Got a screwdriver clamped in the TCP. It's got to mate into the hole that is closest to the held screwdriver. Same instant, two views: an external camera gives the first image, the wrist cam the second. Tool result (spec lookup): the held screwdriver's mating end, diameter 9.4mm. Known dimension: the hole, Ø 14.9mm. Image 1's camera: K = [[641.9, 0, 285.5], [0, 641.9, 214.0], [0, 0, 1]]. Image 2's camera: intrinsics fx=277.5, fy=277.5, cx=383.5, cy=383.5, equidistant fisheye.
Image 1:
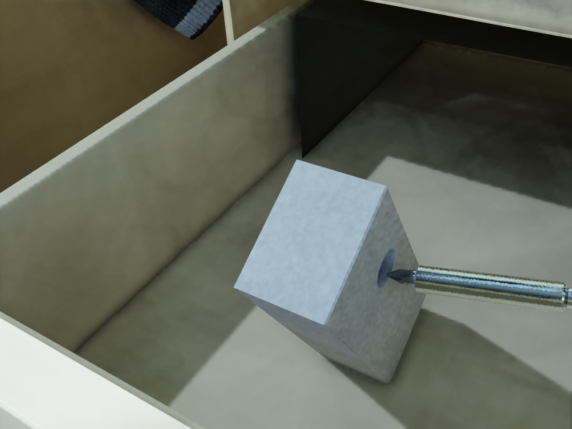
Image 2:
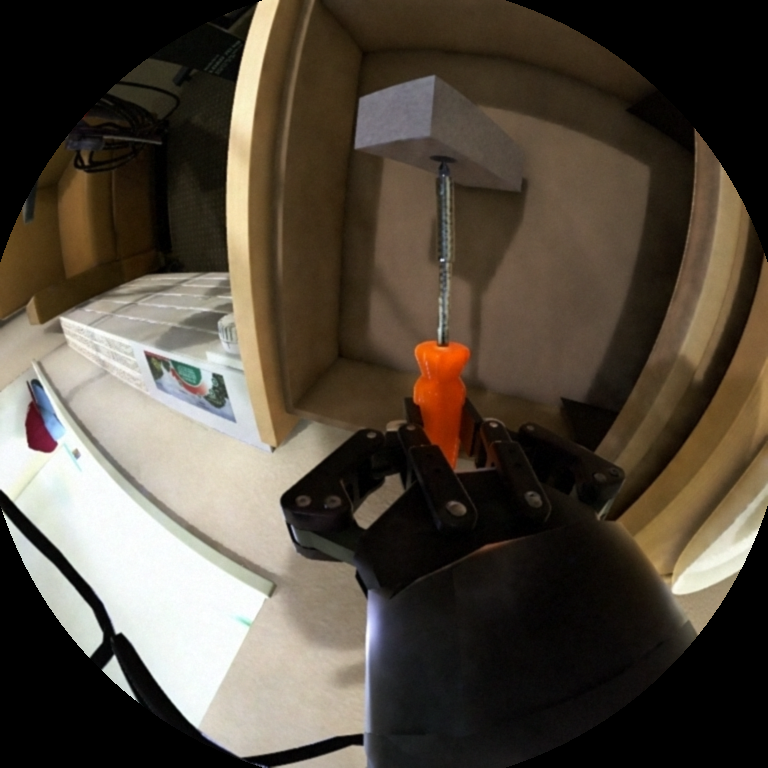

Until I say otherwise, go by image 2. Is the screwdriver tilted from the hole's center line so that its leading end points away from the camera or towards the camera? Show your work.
If it were straight, the screwdriver would be seen about 76° from end-on
It's seen about 66° from end-on
Its tail end leans 76 - 66 = 10° towards the camera, so its leading end points away from the camera
=> Away
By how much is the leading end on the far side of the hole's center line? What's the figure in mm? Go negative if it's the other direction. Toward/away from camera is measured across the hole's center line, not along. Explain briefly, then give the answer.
Image 2: leading end at (443, 161), hole at (443, 159)
Image 1: leading end at (386, 274), hole at (386, 268)
Let g be the gap along the axis, d the offset away from image 2's camera, and s the offset to the right in image 2
s ≈ 0.2 mm
In image 2 it looks 1.1 mm out along the axis: 0.97 g + 0.25 d = 1.1
In image 1 it looks 2.1 mm across the axis (down is positive): 0.76 d - 0.65 s = 2.1
Solving: g = 0.4 mm, d = 2.9 mm
=> 2.9
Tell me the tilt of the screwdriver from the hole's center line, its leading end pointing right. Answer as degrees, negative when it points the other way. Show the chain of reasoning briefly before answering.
Leading end at (443, 161)
50 mm back along its center line: (445, 247)
If it were straight, that would be at (434, 246)
The difference has a component of 11.1 px right
At about 1.87 px/mm, that's 11.1 / 1.87 = 5.9 mm
Its tail end leans asin(5.9 / 50) = 7° that way, so its leading end points left
=> -7
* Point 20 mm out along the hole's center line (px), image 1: (441, 287)
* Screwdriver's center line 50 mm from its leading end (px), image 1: (538, 293)
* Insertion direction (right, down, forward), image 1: [-0.85, -0.29, 0.44]
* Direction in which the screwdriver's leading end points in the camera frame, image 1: [-0.89, -0.08, 0.45]
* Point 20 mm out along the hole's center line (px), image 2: (439, 193)
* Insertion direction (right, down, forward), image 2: [0.08, -0.84, -0.54]
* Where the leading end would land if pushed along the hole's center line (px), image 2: (443, 160)
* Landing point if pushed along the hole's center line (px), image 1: (385, 274)
